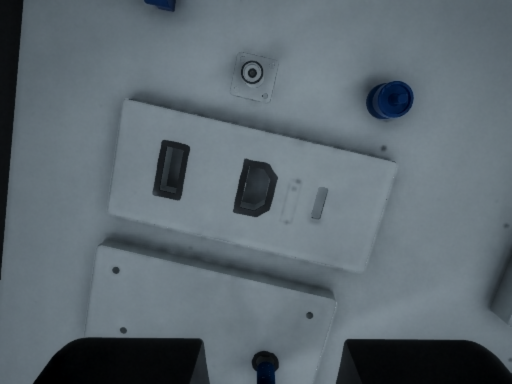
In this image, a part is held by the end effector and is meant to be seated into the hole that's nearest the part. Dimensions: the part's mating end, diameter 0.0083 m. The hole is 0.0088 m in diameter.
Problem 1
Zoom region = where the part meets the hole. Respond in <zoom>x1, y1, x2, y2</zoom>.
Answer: <zoom>210, 284, 310, 384</zoom>
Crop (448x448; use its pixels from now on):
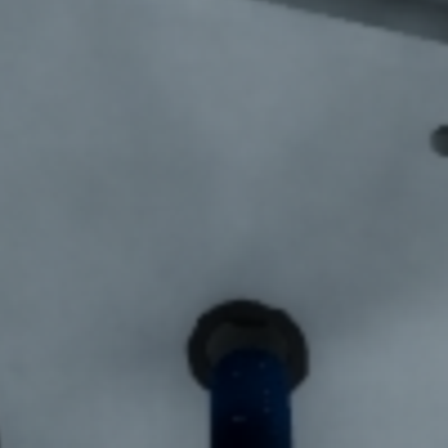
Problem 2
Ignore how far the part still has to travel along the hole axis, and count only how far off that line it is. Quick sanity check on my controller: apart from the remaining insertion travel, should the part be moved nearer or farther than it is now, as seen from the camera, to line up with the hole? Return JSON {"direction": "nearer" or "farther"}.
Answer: {"direction": "nearer"}
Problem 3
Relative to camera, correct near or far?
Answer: Near
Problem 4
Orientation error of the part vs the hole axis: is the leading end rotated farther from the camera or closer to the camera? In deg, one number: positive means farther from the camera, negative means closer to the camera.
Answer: 1
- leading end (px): (249, 378)
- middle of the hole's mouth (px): (247, 354)
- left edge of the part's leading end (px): (209, 377)
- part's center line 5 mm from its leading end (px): (249, 412)
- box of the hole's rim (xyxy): [205, 317, 289, 391]
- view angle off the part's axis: 37°
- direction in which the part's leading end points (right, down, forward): [0.02, -0.18, 0.98]
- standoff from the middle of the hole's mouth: 1 mm
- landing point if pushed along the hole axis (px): (249, 370)
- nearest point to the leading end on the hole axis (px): (247, 361)
